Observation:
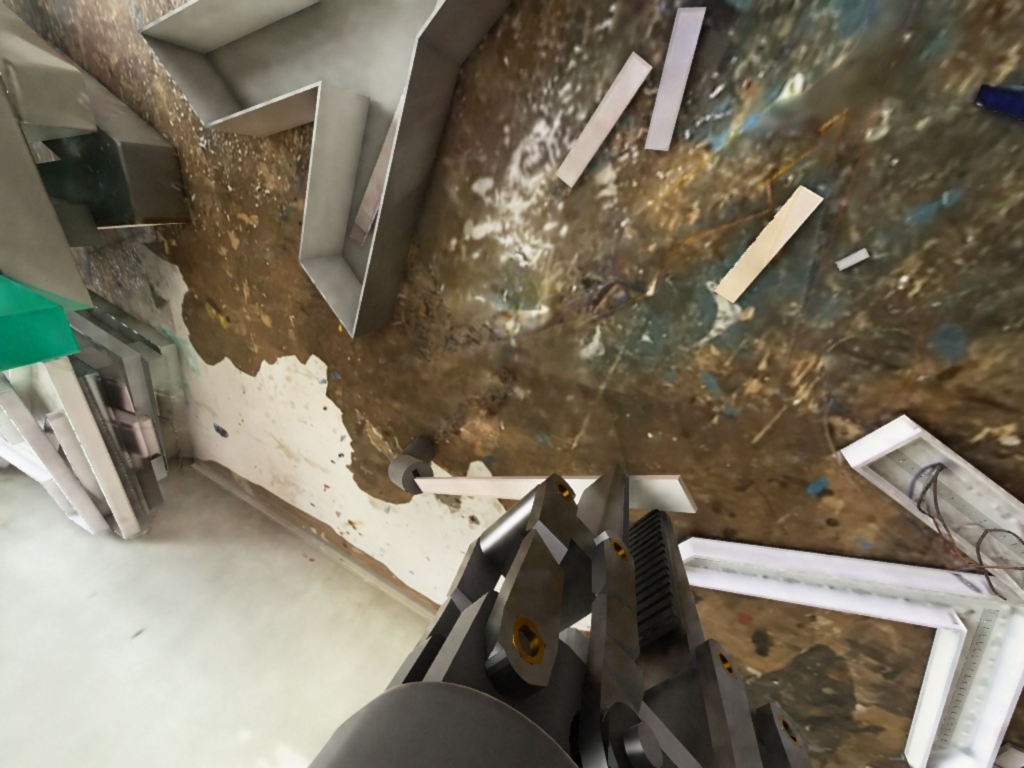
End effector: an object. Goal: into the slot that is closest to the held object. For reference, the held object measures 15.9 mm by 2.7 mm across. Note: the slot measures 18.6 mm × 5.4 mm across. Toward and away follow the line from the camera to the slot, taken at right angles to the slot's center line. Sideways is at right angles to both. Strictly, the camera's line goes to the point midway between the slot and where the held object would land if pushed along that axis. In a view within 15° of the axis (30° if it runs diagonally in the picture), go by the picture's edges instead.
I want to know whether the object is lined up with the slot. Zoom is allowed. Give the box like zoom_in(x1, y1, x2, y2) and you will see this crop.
zoom_in(380, 420, 480, 520)
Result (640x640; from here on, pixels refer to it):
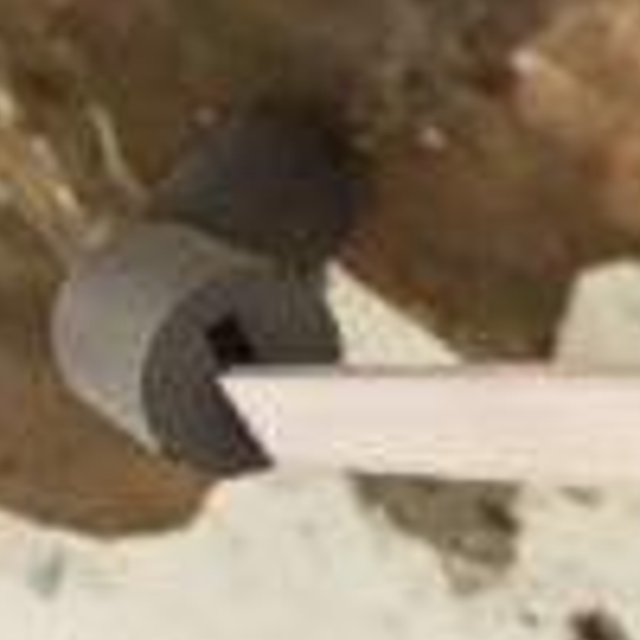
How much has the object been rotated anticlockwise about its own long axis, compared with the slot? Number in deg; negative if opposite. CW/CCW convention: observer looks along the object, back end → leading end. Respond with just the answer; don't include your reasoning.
4
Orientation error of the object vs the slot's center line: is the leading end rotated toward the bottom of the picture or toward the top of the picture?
Down
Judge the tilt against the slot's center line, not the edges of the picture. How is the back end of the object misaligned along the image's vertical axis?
Tilted up
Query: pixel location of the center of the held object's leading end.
[253, 414]
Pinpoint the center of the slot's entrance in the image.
[244, 372]
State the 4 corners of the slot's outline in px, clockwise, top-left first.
[202, 331], [233, 311], [286, 412], [255, 432]
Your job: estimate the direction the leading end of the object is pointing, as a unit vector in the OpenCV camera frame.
[-0.58, 0.20, 0.79]
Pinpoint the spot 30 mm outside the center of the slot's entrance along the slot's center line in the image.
[314, 411]
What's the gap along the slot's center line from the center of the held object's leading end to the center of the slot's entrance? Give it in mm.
Hard to tell at this size: about 0 to 27 mm. A closer look would settle it.
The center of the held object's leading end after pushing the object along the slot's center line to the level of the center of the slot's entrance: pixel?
[229, 400]
